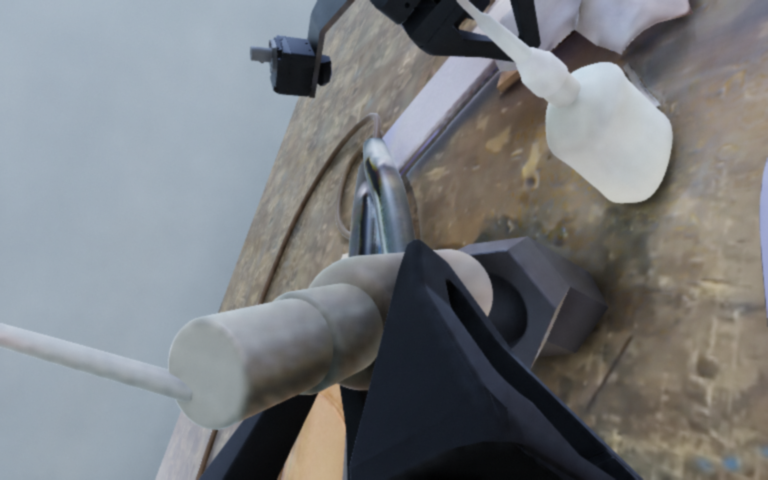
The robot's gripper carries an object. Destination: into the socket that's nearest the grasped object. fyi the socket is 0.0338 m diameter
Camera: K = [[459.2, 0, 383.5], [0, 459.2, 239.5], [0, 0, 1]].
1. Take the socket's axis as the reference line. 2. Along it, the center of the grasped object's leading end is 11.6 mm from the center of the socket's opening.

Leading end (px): (450, 292)
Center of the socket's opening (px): (483, 313)
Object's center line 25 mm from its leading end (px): (426, 300)
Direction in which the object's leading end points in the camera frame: [0.45, 0.00, 0.89]
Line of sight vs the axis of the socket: 25°
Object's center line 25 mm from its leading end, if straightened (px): (422, 311)
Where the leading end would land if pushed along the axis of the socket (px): (461, 285)

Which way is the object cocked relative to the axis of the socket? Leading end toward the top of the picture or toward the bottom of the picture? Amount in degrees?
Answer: 9° down

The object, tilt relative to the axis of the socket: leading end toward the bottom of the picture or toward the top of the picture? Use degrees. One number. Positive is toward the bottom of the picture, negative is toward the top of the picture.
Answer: 9

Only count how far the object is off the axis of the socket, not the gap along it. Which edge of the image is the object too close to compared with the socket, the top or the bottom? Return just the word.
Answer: top

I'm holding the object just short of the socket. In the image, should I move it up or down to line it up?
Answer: down

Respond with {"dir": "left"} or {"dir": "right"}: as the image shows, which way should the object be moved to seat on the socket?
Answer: {"dir": "right"}

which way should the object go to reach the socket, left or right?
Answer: right

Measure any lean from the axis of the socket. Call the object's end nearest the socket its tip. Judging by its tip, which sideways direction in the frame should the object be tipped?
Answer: Right

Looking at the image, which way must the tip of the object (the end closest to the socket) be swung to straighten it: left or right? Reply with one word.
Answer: right
